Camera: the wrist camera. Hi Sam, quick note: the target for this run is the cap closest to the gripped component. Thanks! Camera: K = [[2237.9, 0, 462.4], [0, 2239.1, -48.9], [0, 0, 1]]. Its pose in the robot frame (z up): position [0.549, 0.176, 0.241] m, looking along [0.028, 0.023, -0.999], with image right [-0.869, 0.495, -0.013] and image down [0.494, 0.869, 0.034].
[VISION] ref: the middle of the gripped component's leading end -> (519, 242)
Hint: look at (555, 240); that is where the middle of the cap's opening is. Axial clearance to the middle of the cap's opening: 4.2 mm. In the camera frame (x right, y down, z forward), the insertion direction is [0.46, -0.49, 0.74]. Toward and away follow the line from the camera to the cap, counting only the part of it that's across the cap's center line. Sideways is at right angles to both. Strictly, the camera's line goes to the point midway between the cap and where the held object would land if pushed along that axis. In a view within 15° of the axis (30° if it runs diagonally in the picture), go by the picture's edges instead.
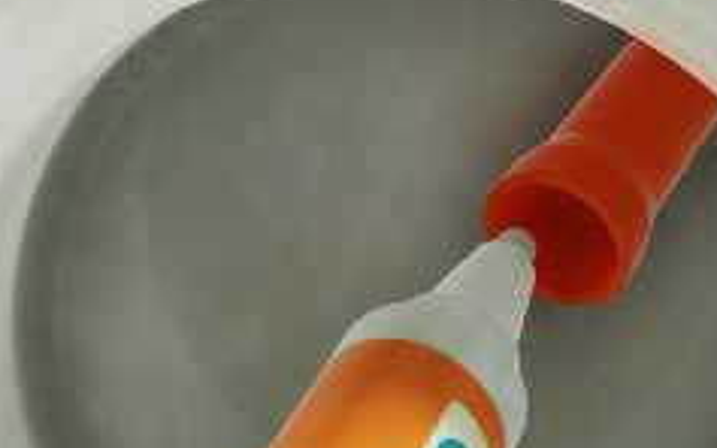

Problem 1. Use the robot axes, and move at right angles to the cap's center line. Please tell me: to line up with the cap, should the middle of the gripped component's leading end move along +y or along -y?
+y
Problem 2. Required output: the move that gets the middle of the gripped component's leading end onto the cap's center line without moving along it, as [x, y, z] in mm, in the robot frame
[-0.1, 2.9, -0.6]
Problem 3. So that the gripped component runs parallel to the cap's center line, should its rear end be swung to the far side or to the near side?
far side
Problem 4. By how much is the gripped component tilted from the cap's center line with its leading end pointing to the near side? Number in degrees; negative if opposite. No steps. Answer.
-12
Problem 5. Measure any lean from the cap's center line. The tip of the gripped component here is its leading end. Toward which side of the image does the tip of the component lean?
Left
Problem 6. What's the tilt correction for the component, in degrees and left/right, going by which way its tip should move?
3° right
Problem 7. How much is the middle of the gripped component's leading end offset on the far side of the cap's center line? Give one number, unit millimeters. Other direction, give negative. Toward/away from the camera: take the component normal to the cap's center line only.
-1.4
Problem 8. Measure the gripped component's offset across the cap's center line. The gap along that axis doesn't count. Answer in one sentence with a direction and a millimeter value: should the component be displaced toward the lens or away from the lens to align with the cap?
It should be displaced 1.4 mm away from the lens.
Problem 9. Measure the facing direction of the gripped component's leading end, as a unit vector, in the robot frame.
[-0.44, -0.15, -0.89]
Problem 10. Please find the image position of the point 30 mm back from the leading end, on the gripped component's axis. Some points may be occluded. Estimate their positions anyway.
(409, 424)
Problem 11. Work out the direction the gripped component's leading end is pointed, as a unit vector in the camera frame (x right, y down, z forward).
[0.32, -0.38, 0.87]
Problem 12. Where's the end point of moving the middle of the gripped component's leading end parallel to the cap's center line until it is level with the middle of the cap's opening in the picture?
(539, 215)
